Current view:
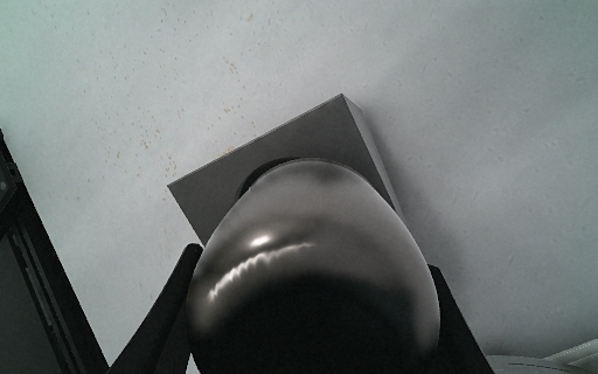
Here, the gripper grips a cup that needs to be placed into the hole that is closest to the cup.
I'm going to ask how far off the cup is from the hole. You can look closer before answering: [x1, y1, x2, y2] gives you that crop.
[160, 14, 520, 374]
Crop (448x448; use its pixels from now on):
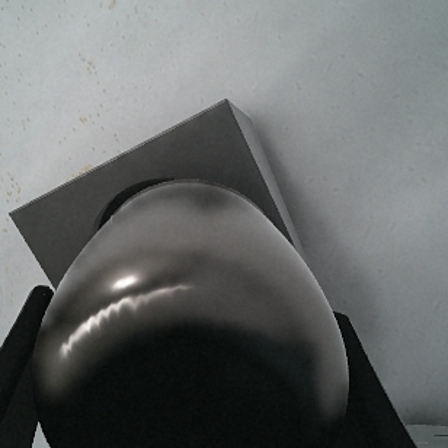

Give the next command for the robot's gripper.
Tilt the cup's back end 5.8° left, pivoting on its leading end. Move the cup 8 mm left and 8 mm farther from the camera. Then push it straight in.

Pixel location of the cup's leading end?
(188, 270)

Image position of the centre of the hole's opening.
(169, 262)

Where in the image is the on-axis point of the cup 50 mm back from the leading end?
(187, 356)

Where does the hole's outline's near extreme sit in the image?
(194, 182)

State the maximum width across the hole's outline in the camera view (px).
171 px

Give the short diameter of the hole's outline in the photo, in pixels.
156 px

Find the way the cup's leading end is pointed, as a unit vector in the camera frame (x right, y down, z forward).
[0.04, -0.30, 0.95]

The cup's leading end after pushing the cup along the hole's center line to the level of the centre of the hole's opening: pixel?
(192, 251)
